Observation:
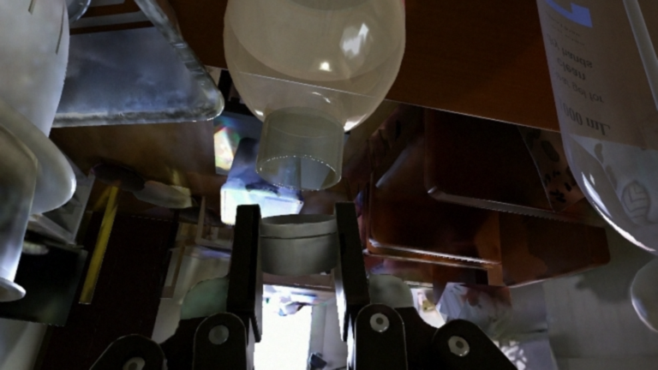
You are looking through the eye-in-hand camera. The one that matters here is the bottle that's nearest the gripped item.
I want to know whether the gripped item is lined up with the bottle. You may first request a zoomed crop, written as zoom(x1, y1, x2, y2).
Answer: zoom(210, 140, 380, 310)
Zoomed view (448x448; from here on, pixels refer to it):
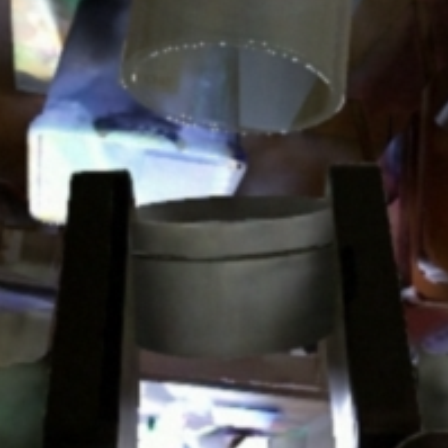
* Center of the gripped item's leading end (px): x=229, y=207
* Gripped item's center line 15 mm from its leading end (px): x=233, y=329
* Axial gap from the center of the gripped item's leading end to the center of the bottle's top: 10.4 mm
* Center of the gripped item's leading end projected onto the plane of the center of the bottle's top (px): x=238, y=128

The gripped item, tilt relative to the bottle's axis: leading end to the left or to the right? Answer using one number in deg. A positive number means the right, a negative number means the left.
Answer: -9

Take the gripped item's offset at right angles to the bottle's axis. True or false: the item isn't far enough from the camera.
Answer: False

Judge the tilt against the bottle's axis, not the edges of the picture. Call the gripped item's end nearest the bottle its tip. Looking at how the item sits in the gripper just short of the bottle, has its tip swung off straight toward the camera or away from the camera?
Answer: Its tip has swung 26° toward the camera.

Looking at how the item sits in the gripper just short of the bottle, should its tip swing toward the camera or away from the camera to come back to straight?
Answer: Its tip should swing 26° away from the camera.
